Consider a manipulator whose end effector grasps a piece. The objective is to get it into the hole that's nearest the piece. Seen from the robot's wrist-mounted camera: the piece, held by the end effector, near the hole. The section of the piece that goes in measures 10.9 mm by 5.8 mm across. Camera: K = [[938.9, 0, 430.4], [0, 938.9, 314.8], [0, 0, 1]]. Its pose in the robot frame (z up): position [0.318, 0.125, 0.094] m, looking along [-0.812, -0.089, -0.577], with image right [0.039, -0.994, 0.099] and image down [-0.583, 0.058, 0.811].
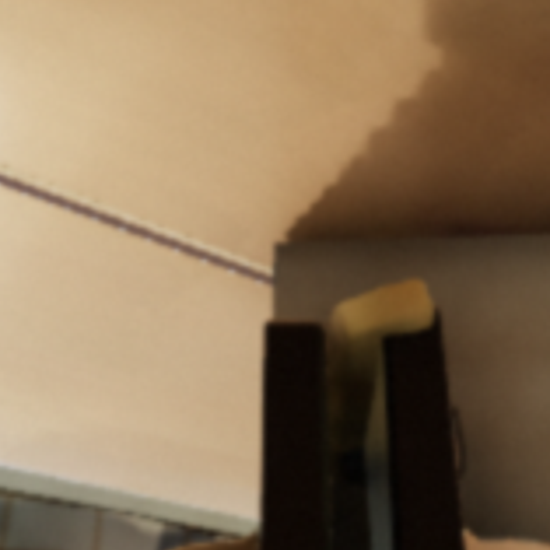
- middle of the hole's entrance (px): (399, 447)
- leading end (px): (361, 435)
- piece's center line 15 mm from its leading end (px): (373, 367)
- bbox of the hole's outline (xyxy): [339, 411, 458, 482]
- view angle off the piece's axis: 32°
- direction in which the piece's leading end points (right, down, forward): [-0.15, 0.63, 0.76]
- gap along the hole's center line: 1.7 mm
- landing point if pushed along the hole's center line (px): (361, 441)
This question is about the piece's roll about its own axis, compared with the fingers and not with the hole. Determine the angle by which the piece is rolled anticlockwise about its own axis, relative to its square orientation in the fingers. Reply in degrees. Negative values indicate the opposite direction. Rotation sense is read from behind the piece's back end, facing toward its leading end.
+16
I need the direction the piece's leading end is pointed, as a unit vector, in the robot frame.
[-0.99, 0.12, 0.06]
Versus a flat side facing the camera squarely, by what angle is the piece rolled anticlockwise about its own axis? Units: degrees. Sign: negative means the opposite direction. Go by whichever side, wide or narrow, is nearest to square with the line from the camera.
+28
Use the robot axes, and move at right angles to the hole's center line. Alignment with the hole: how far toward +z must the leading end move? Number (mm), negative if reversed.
+1.2
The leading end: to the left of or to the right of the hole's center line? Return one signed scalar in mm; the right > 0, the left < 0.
-4.9
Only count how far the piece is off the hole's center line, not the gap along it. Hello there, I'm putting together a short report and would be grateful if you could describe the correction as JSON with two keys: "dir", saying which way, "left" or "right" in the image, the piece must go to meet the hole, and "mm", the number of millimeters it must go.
{"dir": "right", "mm": 4.9}
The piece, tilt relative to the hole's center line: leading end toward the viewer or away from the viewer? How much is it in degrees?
4° toward
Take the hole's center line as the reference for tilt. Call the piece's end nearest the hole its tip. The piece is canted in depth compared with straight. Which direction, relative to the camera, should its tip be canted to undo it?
Away from the camera
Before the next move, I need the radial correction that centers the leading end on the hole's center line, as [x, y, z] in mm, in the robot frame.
[0.0, -4.8, 1.2]
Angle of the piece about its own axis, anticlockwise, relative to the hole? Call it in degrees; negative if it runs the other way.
+18
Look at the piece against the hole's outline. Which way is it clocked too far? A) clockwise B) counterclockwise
B
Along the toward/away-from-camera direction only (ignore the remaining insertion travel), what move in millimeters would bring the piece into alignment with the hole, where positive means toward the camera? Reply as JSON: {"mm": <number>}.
{"mm": 0.9}
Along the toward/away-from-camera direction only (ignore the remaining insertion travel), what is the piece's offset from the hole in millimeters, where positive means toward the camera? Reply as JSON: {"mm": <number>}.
{"mm": -0.9}
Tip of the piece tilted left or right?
Left
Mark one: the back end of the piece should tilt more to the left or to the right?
left
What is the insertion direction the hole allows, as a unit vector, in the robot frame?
[-1.00, 0.00, 0.00]
